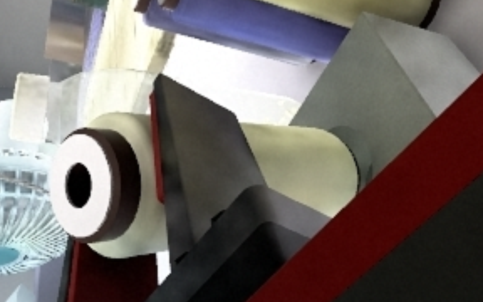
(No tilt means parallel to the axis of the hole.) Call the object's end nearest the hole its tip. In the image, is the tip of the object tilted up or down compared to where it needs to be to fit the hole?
up
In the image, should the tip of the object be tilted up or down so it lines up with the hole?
down
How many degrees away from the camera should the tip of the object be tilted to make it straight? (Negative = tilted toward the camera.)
-29°
